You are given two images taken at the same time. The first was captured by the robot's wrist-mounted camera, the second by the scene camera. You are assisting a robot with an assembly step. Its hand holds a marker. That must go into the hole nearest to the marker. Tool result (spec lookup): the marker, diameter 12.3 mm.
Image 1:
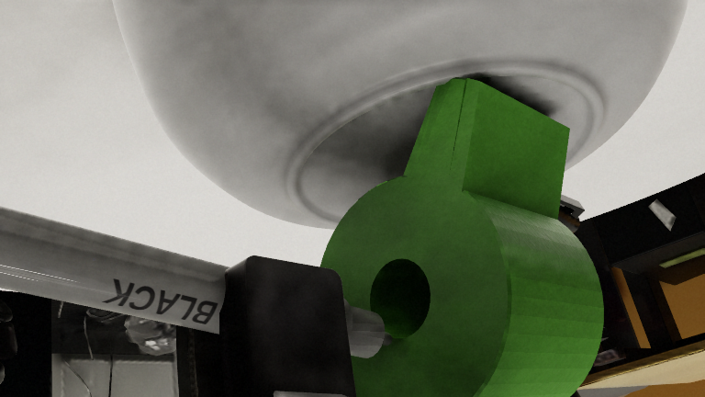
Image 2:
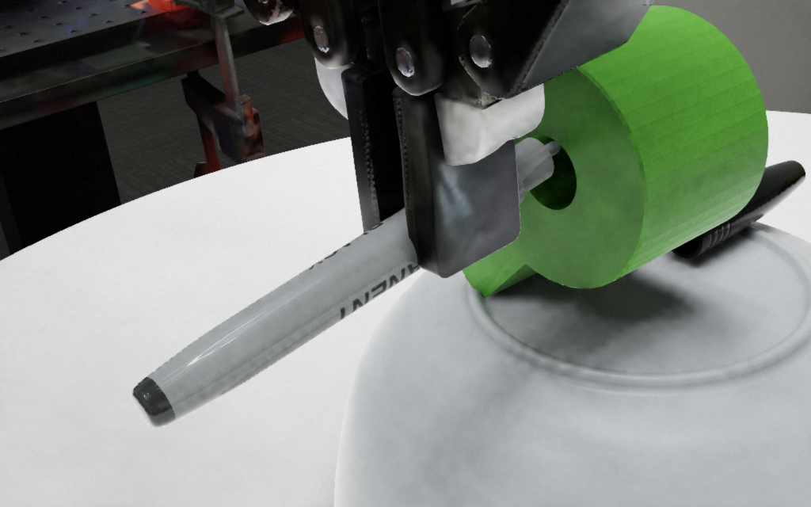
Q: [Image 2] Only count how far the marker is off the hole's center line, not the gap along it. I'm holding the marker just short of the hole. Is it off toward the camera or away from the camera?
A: It's off toward the camera.

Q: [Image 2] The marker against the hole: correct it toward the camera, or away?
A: away

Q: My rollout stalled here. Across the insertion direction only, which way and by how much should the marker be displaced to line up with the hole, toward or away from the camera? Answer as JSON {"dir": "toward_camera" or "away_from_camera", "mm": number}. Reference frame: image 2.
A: {"dir": "away_from_camera", "mm": 7.7}

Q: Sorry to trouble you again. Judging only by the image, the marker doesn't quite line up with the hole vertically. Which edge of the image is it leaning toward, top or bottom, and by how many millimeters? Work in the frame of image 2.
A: Top, 4.7 mm

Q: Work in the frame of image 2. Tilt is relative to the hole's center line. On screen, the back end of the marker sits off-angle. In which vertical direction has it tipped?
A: Down

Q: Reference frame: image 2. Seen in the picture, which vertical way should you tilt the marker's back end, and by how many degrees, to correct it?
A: Up, 8.0°

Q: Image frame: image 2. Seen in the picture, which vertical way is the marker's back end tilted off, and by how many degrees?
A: Down, 8.0°

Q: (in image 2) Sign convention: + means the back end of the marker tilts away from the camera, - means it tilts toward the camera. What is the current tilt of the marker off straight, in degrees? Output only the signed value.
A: +3.4

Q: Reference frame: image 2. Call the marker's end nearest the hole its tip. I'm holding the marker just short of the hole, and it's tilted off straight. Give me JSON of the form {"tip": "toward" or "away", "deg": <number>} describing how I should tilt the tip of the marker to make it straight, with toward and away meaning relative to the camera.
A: {"tip": "away", "deg": 3.4}
